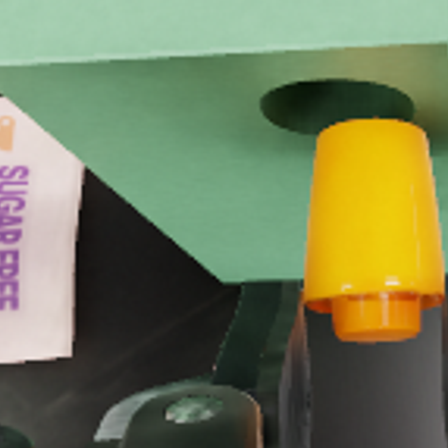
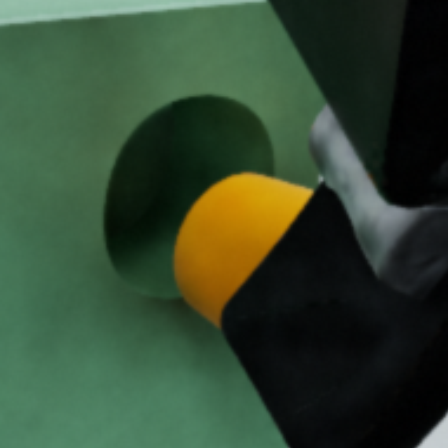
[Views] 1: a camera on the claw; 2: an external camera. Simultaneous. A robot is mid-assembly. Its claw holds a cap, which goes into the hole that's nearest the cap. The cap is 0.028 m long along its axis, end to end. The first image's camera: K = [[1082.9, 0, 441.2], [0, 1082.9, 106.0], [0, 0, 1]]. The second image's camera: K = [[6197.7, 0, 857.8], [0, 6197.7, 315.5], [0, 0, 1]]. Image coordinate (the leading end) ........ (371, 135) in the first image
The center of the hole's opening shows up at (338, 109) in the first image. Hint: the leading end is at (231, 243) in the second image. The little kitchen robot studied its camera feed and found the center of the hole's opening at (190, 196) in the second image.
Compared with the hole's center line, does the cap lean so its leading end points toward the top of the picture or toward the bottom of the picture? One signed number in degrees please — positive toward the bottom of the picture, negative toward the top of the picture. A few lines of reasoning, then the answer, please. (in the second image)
Leading end at (231, 243)
10 mm back along its center line: (294, 276)
If it were straight, that would be at (293, 274)
The difference has a component of 1.2 px toward the bottom of the picture
At about 10.29 px/mm, that's 1.2 / 10.29 = 0.1 mm
Its tail end leans asin(0.1 / 10) = 1° that way, so its leading end points toward the top of the picture
Answer: -1
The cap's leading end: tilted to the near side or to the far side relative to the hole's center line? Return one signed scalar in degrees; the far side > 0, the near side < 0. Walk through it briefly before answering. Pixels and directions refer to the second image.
If it were straight, the cap would be seen about 42° from end-on
It's seen about 44° from end-on
Its tail end leans 44 - 42 = 2° to the far side, so its leading end points to the near side
Answer: -2
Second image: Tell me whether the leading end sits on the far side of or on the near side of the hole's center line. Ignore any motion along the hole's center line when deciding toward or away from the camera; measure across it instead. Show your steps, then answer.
The second image: leading end at (231, 243), hole at (190, 196)
The first image: leading end at (371, 135), hole at (338, 109)
Let g be the gap along the axis, d the offset away from the second image's camera, and s the offset downward in the second image
s ≈ 2.4 mm
In the second image it looks 5.6 mm out along the axis: 0.67 g + 0.75 d = 5.6
In the first image it looks 4.7 mm across the axis (right is positive): 0.96 d - 0.28 s = 4.7
Solving: g = 2.1 mm, d = 5.6 mm
Answer: Far side
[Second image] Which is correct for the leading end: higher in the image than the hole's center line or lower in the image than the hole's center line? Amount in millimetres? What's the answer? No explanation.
Lower, 2.4 mm
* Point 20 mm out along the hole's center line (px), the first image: (336, 254)
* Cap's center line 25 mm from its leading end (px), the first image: (375, 317)
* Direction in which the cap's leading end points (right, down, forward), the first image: [-0.04, -0.93, 0.36]
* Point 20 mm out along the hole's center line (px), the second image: (316, 257)
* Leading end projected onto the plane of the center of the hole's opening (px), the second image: (217, 237)
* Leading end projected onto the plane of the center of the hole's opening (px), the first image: (371, 120)
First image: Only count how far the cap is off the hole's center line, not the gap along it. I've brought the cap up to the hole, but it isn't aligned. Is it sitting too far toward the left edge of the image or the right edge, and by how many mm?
The right edge, 4.6 mm
